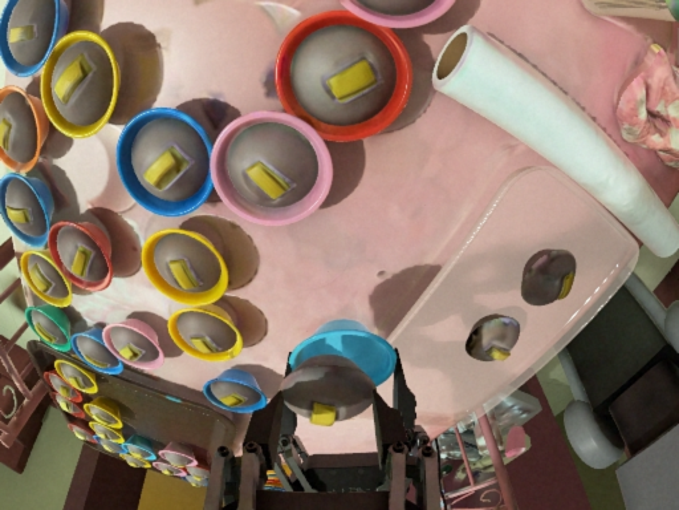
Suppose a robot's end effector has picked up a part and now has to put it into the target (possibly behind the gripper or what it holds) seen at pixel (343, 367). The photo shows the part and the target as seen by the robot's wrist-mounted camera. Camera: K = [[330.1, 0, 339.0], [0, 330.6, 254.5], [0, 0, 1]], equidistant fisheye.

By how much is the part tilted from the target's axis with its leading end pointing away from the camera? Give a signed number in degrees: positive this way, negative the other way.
1
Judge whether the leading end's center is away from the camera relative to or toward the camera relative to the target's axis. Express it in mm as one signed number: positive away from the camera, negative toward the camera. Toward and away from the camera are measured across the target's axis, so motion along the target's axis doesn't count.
-4.8
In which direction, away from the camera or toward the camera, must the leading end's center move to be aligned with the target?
Away
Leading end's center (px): (328, 372)
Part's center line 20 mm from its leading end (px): (328, 396)
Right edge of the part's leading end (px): (360, 371)
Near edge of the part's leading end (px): (327, 352)
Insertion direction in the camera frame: [-0.03, -0.57, 0.82]
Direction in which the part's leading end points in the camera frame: [-0.01, -0.55, 0.83]
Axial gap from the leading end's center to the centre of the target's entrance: 7.3 mm
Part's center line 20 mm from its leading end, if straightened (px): (329, 397)
